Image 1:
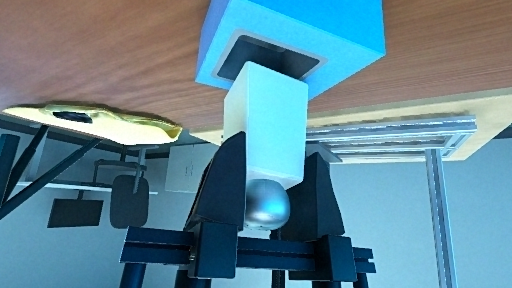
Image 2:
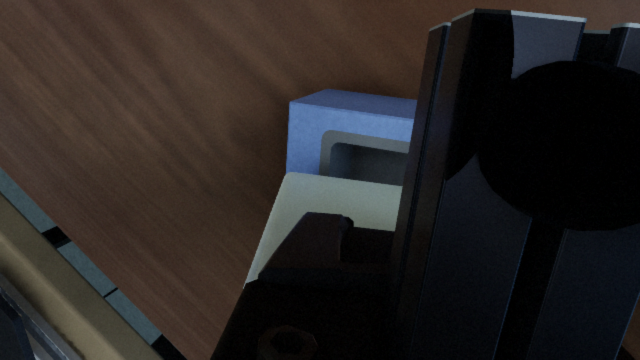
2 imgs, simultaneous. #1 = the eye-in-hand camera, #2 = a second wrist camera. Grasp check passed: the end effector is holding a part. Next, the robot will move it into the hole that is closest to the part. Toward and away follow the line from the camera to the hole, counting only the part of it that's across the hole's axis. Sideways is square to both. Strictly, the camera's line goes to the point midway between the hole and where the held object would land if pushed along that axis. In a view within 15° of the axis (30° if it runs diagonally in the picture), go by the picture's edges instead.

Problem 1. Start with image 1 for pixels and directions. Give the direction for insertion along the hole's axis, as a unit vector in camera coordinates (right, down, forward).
[0.06, -0.97, 0.24]

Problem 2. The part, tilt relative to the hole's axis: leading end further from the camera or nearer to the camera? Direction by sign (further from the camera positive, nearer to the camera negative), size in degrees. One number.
15

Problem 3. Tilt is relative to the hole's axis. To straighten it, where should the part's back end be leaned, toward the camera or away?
It should be leaned away from the camera.

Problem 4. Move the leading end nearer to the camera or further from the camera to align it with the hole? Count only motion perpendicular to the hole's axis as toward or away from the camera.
Nearer

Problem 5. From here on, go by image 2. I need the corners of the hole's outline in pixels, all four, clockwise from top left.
(331, 140), (479, 165), (448, 299), (320, 266)

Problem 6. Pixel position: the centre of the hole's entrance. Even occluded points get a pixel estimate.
(390, 221)

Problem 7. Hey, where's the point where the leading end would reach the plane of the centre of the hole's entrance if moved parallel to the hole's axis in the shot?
(344, 230)

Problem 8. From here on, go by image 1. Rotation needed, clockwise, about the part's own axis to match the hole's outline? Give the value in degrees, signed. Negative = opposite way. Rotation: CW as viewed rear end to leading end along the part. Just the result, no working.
-1

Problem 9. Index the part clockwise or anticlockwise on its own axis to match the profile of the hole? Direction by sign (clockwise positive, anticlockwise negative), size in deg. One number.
-1

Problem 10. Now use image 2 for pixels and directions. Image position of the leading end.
(339, 239)

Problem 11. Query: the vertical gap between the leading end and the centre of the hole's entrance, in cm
0.57 cm

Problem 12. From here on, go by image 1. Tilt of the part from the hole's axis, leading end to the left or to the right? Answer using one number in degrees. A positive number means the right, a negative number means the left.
-1

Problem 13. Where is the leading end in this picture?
(264, 91)

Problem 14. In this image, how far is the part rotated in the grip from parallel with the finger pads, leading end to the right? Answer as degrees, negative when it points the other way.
1

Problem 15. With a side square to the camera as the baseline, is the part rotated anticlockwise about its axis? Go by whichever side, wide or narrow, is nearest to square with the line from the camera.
No

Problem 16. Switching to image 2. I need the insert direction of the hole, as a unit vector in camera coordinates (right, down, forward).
[0.32, -0.31, 0.89]

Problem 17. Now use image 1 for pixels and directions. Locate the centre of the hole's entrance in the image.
(264, 68)

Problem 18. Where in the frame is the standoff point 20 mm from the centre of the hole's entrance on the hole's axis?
(263, 105)

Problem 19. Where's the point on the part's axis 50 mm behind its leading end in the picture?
(261, 174)

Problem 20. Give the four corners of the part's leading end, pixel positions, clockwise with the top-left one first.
(246, 58), (309, 83), (277, 116), (223, 99)

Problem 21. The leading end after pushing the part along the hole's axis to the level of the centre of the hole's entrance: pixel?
(264, 82)
